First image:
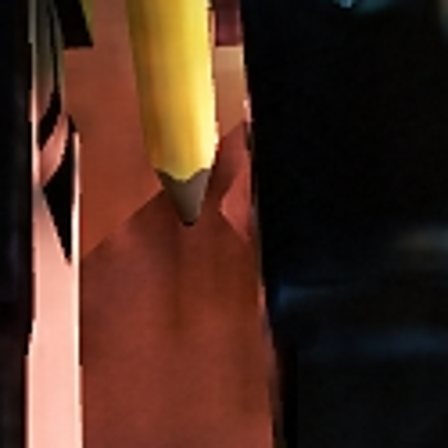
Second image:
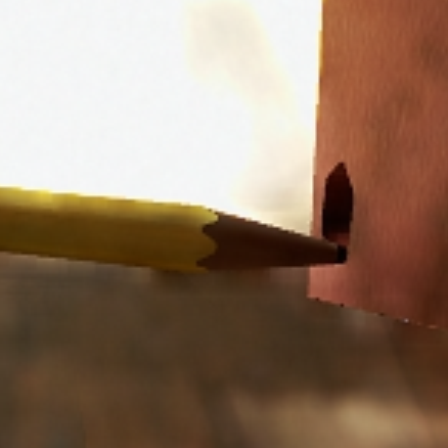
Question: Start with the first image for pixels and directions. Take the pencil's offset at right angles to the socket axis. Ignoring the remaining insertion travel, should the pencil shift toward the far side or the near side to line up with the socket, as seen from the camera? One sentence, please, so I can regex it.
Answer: It should shift toward the far side.

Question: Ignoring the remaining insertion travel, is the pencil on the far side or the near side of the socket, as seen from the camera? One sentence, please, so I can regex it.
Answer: It is on the near side.

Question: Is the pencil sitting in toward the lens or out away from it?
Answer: in

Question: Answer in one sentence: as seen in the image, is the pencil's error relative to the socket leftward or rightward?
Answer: Its error is leftward.

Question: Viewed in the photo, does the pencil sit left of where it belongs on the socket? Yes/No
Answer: Yes

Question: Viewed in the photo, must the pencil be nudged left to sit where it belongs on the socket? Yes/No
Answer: No

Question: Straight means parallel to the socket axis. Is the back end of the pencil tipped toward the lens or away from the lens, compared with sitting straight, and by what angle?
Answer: Toward the lens, 4.9°

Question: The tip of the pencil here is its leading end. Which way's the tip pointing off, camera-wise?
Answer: Away from the camera.

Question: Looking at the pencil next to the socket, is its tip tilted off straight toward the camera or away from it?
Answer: Its tip is tilted off away from the camera.
